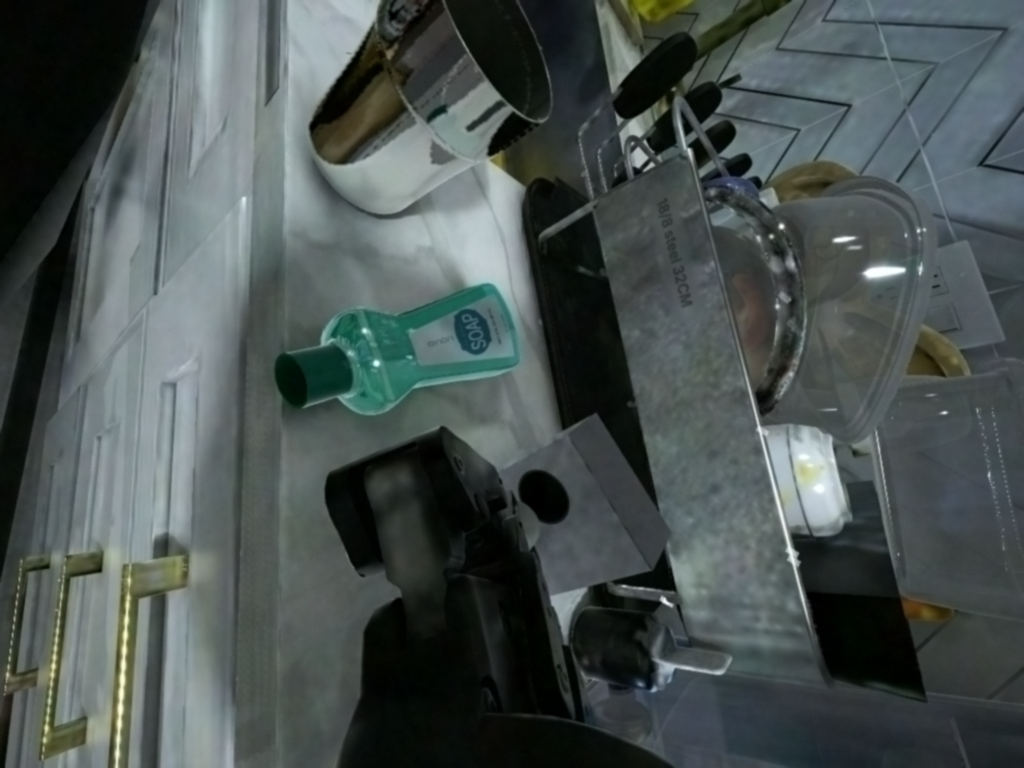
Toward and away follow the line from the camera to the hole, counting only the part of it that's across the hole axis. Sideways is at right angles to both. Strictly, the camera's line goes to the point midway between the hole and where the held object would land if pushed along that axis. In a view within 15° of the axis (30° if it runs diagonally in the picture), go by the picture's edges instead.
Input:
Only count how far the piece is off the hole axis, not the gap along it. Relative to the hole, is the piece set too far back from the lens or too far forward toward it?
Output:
Too far back from the lens, 10.5 mm.

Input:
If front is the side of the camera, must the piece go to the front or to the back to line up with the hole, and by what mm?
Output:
To the front, 10.5 mm.

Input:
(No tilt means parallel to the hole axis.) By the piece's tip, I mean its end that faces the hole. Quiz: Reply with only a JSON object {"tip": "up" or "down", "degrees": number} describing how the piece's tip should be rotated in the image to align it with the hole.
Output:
{"tip": "down", "degrees": 6}

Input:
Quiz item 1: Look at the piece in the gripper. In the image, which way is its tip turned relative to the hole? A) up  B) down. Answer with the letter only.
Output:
A
